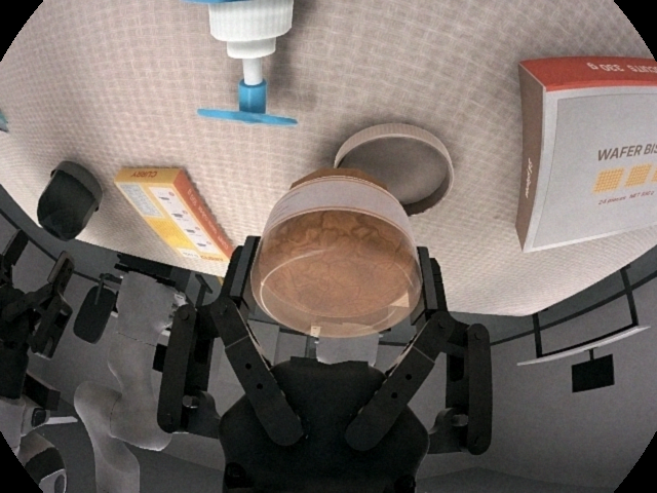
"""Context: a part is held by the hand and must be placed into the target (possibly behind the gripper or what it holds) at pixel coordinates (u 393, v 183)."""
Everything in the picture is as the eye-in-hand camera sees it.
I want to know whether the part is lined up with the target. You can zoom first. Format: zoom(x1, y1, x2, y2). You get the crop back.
zoom(180, 40, 580, 440)
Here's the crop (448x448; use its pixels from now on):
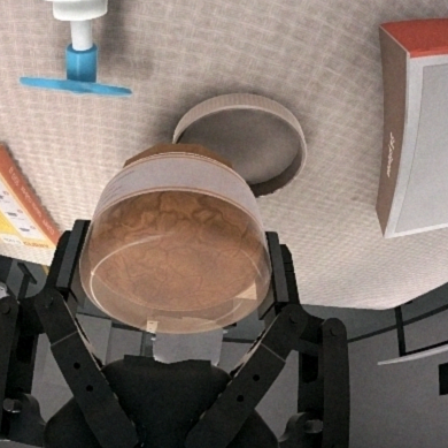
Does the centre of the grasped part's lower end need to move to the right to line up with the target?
Yes
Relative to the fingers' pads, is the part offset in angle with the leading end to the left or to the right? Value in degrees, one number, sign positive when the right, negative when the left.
0
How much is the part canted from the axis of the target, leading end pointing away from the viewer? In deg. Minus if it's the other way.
15
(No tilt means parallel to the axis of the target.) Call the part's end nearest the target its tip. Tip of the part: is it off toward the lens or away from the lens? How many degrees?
Away from the lens, 15°
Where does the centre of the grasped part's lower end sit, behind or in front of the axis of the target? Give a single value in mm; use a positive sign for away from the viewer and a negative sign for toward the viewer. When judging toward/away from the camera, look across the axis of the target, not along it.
5
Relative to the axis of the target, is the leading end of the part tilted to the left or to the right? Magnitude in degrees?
4 deg left
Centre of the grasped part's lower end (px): [178, 201]
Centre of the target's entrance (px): [239, 160]
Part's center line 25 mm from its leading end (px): [176, 233]
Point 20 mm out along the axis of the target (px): [241, 186]
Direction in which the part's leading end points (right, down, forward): [0.06, -0.70, 0.71]
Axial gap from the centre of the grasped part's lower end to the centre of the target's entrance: 28 mm
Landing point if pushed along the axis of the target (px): [182, 165]
